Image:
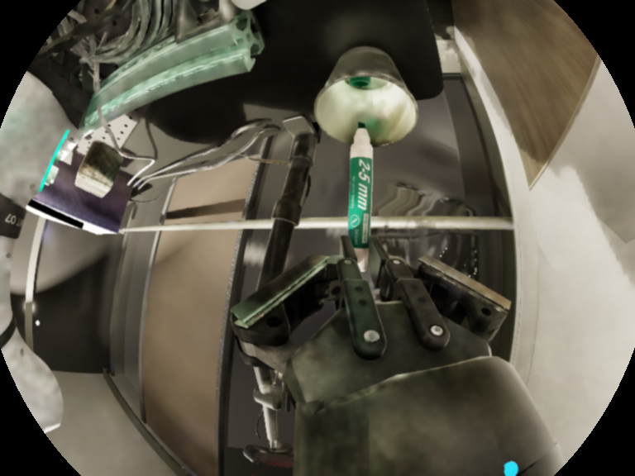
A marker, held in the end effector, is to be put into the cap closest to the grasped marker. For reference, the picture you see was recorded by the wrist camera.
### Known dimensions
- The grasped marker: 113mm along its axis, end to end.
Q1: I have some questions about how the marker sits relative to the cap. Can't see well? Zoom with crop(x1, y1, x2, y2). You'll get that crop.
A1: crop(310, 60, 410, 160)
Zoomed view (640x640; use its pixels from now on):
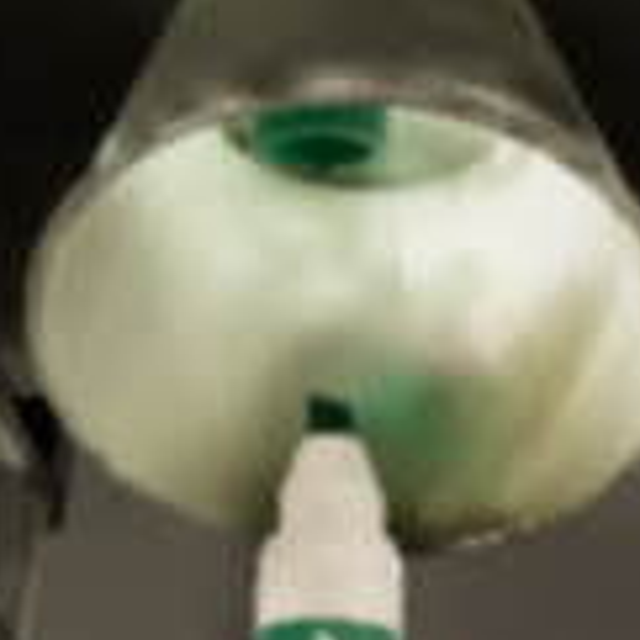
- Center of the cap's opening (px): (321, 151)
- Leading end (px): (326, 395)
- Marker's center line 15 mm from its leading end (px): (325, 509)
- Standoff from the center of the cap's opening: 0.030 m
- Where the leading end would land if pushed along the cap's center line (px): (322, 169)
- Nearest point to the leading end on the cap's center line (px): (325, 385)
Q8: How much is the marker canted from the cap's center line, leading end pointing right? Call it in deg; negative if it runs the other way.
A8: 0.3
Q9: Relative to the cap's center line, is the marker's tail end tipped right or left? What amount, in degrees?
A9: 0.3° left
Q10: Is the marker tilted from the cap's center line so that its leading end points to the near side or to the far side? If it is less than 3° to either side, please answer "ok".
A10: Far side
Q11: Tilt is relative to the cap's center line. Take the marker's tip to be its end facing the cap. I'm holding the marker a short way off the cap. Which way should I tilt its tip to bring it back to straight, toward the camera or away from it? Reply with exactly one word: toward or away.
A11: toward
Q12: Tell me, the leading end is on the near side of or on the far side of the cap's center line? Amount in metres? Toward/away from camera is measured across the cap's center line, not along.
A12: 0.007 m to the far side
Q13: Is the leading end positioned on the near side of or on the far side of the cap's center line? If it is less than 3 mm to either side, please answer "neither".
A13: Far side
